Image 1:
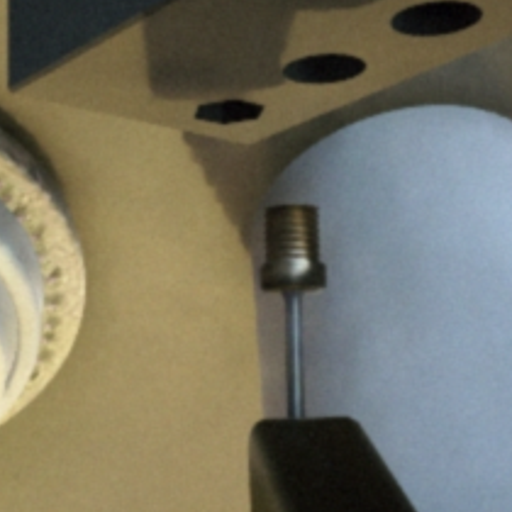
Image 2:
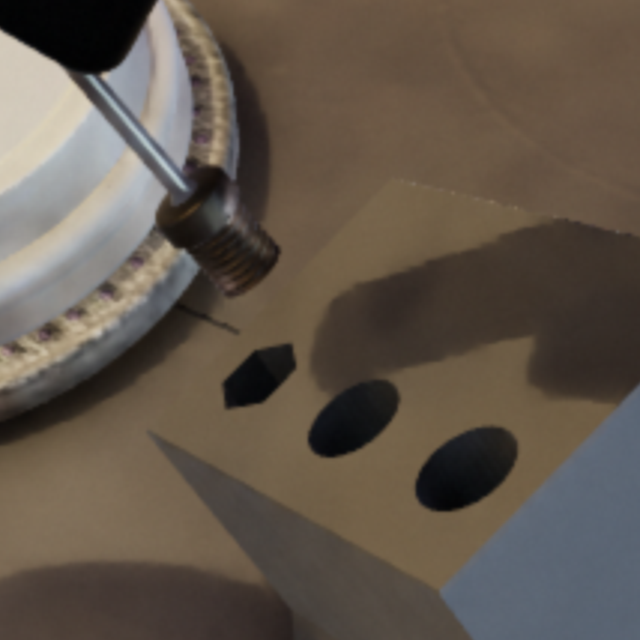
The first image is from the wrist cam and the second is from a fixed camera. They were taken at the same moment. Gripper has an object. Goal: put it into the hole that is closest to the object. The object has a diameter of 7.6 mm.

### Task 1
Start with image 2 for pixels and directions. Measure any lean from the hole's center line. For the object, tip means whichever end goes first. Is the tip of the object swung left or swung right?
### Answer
It's swung right.
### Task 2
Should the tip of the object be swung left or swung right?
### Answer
It should be swung left.
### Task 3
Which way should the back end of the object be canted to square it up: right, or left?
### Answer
It should be canted right.
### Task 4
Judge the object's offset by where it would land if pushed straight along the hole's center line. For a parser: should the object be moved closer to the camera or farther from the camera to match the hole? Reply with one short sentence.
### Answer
It should be moved closer to the camera.
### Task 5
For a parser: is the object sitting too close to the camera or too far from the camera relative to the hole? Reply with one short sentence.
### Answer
It is too far from the camera.
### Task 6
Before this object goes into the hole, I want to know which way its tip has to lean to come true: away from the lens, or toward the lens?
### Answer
Away from the lens
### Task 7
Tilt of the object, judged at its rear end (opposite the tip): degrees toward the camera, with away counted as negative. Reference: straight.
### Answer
-4°
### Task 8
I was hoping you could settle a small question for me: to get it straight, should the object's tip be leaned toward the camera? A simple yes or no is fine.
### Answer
No
